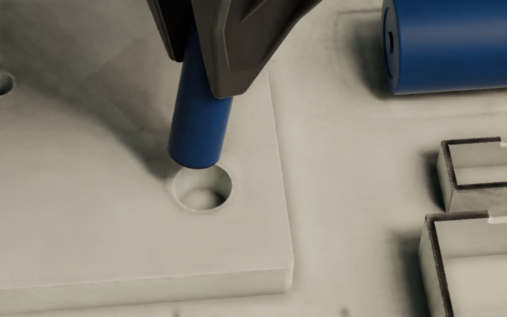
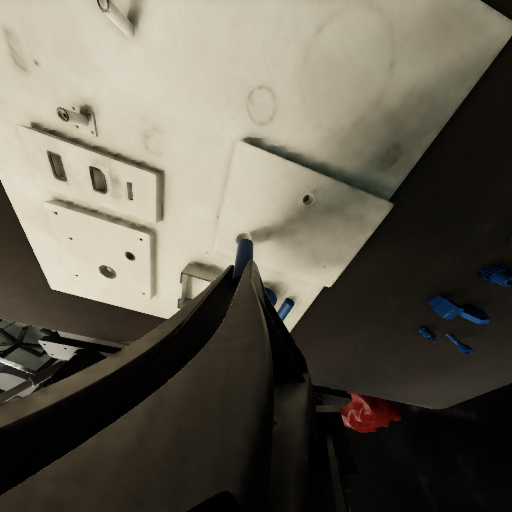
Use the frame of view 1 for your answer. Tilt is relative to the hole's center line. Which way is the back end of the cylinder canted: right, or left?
It's canted right.
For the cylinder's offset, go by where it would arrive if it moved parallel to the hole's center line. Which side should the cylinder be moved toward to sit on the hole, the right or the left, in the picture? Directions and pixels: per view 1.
right
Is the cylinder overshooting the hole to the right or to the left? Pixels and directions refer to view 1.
left
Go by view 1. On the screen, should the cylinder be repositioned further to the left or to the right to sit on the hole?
It should be repositioned further to the right.
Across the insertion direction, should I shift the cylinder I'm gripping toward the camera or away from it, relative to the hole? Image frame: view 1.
I should shift it toward the camera.
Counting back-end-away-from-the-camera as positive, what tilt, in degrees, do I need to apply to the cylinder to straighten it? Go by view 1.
-7 degrees
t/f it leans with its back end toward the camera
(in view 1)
false
